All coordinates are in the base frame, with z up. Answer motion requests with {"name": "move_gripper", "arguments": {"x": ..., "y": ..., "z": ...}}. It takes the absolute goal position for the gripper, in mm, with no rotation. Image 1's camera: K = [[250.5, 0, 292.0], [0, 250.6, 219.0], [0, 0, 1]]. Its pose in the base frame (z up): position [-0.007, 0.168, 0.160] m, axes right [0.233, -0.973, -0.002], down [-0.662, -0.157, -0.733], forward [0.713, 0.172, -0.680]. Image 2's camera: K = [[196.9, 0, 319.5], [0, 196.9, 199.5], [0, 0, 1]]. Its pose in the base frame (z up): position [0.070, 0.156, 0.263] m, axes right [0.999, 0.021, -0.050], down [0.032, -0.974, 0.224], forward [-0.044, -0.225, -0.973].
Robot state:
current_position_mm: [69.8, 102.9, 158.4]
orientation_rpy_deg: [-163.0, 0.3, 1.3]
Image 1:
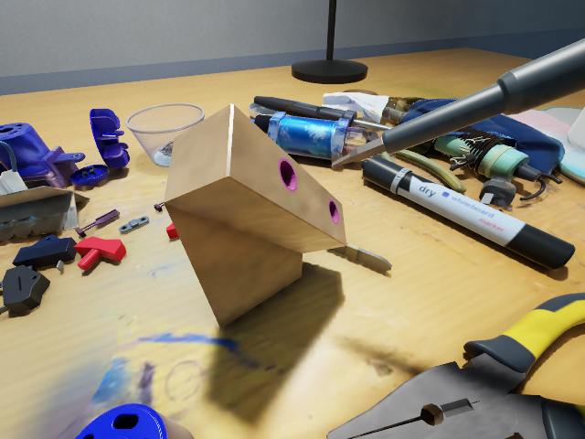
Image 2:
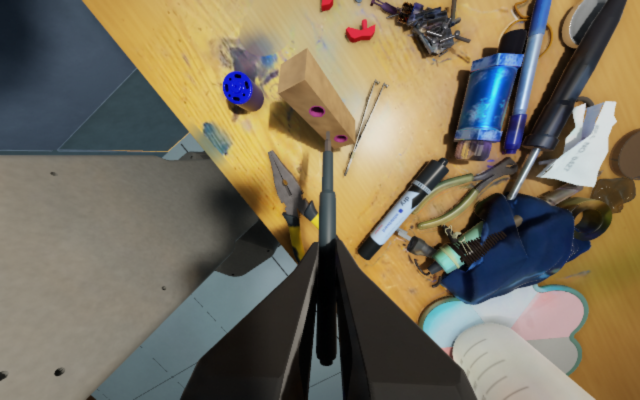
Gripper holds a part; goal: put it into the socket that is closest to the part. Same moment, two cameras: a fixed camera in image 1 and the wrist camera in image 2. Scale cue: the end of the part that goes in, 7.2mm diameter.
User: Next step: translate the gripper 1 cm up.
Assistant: {"name": "move_gripper", "arguments": {"x": 69.8, "y": 102.9, "z": 168.4}}
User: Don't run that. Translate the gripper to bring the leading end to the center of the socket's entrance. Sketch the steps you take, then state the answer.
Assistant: Now at [69.8, 102.9, 158.4]
Move by [-8.1, 13.0, -0.7]
x: 69.8 - 8.1 = 61.7
y: 102.9 + 13.0 = 115.9
z: 158.4 - 0.7 = 157.7
Final answer: {"name": "move_gripper", "arguments": {"x": 61.7, "y": 115.9, "z": 157.7}}
